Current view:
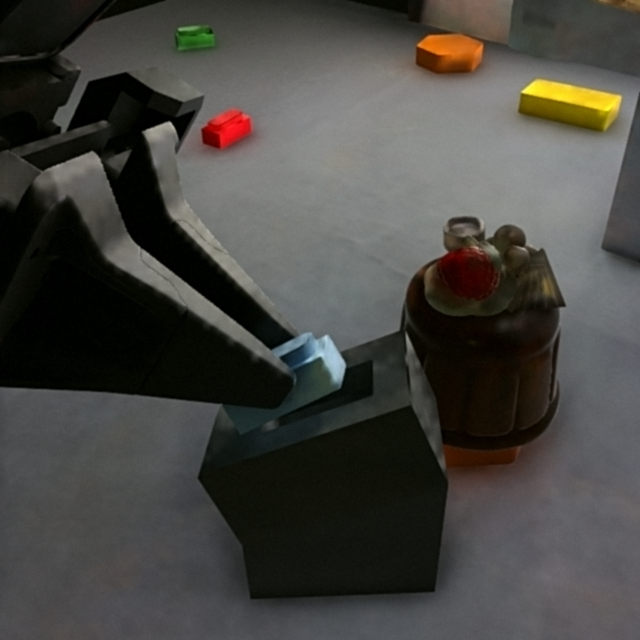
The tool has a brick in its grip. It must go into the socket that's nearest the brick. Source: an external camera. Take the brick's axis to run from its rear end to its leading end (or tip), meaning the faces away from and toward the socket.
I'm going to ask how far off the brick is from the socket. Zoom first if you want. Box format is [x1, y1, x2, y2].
[160, 300, 390, 530]
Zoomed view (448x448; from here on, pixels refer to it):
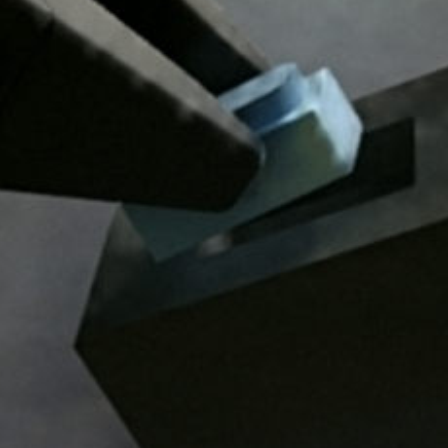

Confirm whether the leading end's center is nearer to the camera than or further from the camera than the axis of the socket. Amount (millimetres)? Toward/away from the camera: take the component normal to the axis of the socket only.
4.0 mm nearer

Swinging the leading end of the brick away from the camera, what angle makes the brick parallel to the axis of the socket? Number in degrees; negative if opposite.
11

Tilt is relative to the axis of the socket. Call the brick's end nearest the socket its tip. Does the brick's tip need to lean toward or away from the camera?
It needs to lean away from the camera.

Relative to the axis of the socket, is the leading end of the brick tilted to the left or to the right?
right

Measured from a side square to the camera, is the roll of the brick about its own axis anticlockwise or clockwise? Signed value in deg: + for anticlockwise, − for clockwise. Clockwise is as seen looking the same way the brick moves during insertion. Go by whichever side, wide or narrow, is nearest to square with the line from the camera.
-22

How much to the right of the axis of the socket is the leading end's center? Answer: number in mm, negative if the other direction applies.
-6.2

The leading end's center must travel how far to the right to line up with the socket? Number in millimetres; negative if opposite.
6.2

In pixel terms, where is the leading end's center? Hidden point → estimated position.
[261, 193]

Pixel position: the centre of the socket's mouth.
[307, 186]

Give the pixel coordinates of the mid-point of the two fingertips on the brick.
[258, 150]

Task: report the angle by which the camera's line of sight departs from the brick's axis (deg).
72

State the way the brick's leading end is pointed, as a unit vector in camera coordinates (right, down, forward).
[0.50, 0.83, 0.24]

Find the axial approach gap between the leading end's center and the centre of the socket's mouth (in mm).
4.9

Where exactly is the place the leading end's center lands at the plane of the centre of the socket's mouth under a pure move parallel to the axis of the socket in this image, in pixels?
[275, 219]
